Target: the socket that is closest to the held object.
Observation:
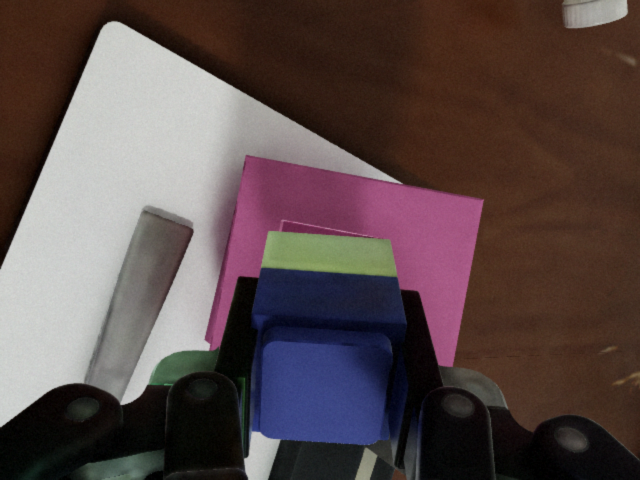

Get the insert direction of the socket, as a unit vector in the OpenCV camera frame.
[0.00, 0.00, 1.00]
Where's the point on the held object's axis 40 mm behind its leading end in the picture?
(323, 383)
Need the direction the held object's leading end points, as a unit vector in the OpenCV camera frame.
[0.01, -0.44, 0.90]
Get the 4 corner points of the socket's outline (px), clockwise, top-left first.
(281, 219), (384, 238), (365, 342), (261, 322)
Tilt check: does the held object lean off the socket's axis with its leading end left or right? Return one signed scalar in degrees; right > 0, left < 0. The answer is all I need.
0.8
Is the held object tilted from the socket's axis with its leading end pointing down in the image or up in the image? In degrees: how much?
Up, 26.5 degrees
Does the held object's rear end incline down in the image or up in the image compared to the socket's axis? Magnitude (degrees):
Down, 26.5 degrees
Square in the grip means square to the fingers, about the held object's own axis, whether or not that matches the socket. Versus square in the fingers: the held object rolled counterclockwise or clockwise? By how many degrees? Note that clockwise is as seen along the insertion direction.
Counterclockwise, 1.1 degrees
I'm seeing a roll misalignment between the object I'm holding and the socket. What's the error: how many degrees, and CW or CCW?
6.2° CCW
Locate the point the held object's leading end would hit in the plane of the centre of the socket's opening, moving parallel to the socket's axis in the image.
(324, 281)
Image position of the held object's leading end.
(324, 287)
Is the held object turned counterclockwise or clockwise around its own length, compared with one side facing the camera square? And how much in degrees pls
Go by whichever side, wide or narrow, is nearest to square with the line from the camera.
Clockwise, 3.7 degrees
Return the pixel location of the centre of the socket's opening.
(323, 280)
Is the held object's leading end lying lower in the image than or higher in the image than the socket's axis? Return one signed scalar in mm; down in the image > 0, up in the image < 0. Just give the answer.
0.1
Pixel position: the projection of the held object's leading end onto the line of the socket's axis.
(323, 286)
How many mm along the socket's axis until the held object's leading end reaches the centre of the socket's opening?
Hard to tell from nearly end-on: about 11 to 31 mm. A side view would settle it.
